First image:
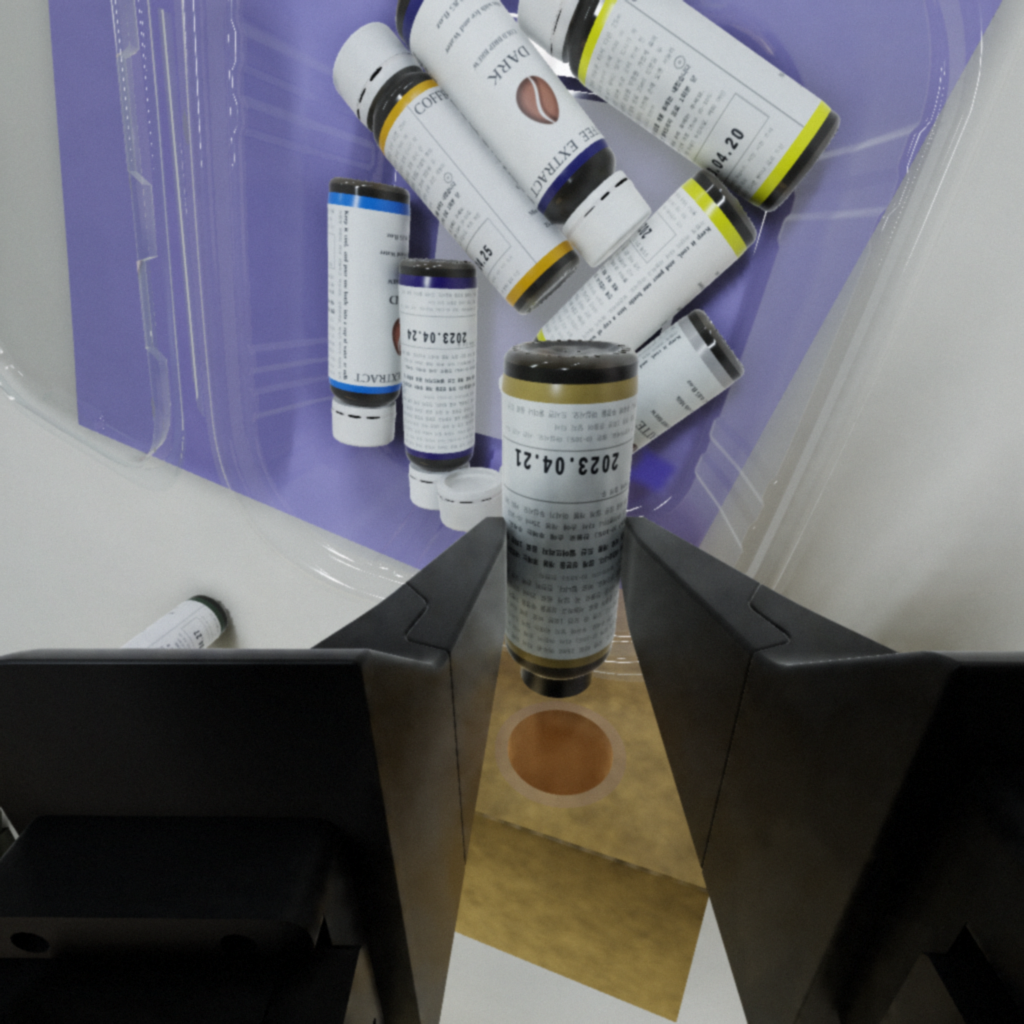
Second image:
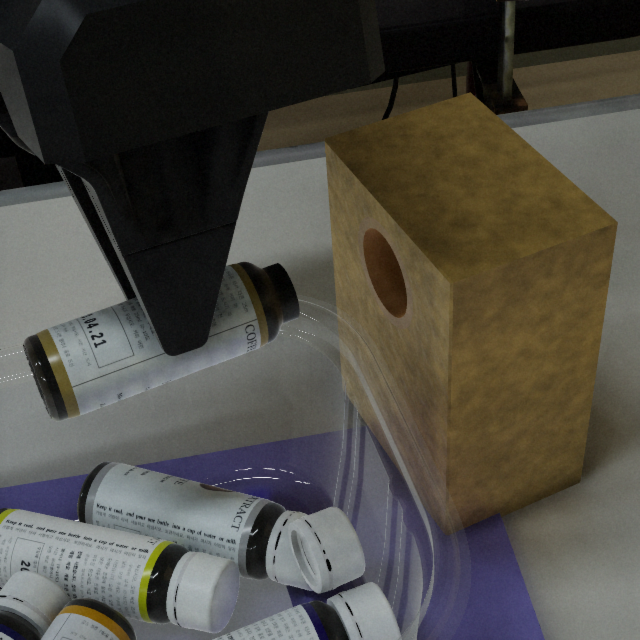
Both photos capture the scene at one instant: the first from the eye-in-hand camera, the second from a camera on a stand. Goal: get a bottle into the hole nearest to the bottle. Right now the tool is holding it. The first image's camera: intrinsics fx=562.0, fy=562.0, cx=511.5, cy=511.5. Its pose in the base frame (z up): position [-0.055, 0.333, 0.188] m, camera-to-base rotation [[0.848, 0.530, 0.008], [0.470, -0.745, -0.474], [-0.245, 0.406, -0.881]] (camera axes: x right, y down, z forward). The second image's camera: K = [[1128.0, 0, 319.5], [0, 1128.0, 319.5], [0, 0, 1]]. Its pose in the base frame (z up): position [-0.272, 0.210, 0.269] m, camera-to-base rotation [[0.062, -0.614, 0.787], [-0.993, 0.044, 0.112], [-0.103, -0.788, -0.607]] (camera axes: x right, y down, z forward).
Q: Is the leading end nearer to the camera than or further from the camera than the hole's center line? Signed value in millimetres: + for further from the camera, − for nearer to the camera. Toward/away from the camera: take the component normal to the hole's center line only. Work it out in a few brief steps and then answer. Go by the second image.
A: The second image: leading end at [287, 290], hole at [384, 273]
The first image: leading end at [556, 672], hole at [559, 748]
Let g be the gap along the axis, d the offset away from the second image's camera, and s the offset downward in the second image
s ≈ -4.5 mm
In the second image it looks 26.4 mm out along the axis: 0.94 g + 0.34 d = 26.4
In the first image it looks -1.9 mm across the axis (right is positive): 0.86 d - 0.51 s = -1.9
Solving: g = 29.8 mm, d = -4.9 mm
=> -4.9
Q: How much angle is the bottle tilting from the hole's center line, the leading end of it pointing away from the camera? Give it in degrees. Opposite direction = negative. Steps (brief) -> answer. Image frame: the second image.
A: If it were straight, the bottle would be seen about 75° from end-on
It's seen about 75° from end-on
Its rear end leans 75 - 75 = 0°
=> 0
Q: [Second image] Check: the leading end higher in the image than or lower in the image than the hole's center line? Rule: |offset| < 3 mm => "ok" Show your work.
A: Leading end at [287, 290], hole at [384, 273]
Gap along the axis ≈ 29.8 mm
Pushed straight in, it lands at [384, 256]
Its miss has a component of 15.9 px toward the top of the picture
Scale that way ≈ 3.57 px/mm
Offset = 15.9 / 3.57 = 4.5 mm
=> Higher
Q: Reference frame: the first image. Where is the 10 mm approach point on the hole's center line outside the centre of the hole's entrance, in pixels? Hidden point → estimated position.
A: [561, 719]
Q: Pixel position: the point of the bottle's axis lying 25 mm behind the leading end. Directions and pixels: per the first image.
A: [560, 575]
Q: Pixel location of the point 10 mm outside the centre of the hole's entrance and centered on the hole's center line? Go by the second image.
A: [352, 284]
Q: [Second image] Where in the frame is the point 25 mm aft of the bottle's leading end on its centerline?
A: [201, 322]
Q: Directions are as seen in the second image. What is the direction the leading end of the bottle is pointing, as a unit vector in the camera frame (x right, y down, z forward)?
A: [0.90, -0.34, 0.28]
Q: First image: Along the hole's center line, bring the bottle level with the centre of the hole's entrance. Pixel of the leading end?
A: [551, 768]
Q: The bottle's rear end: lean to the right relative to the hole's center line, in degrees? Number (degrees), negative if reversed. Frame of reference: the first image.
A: -1
